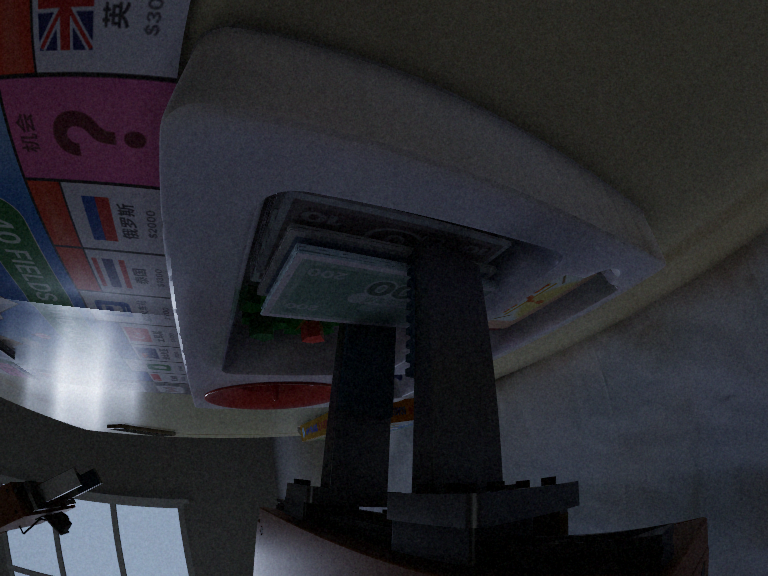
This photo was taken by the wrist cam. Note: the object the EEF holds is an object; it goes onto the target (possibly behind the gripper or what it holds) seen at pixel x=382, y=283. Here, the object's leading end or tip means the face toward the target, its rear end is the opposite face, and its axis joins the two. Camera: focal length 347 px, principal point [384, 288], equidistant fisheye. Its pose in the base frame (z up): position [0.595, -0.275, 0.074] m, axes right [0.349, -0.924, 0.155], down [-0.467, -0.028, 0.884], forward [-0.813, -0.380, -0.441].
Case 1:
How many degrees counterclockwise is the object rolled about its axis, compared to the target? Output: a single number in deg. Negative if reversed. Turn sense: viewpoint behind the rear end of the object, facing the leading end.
-1
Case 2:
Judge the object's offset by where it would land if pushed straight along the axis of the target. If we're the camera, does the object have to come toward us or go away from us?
toward us
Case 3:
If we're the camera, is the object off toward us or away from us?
away from us
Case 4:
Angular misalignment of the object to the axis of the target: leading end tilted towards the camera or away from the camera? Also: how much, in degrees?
away, 1 degree
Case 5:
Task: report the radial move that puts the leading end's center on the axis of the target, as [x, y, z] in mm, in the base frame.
[2.9, 1.8, 0.0]
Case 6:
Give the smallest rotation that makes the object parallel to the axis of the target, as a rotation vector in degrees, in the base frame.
[0, -1, 0]
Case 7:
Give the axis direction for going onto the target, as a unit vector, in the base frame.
[0.00, 0.00, -1.00]
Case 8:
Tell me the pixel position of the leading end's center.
[385, 294]
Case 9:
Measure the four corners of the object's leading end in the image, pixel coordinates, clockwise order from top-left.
[297, 241], [498, 281], [435, 323], [260, 306]
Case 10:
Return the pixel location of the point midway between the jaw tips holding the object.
[402, 293]
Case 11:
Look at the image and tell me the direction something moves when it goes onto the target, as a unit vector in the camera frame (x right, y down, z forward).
[-0.15, -0.88, 0.44]
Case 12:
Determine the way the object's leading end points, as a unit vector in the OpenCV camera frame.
[-0.16, -0.88, 0.46]
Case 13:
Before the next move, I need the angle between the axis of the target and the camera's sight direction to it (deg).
63 degrees
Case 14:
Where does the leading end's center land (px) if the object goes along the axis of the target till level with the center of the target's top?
[384, 287]
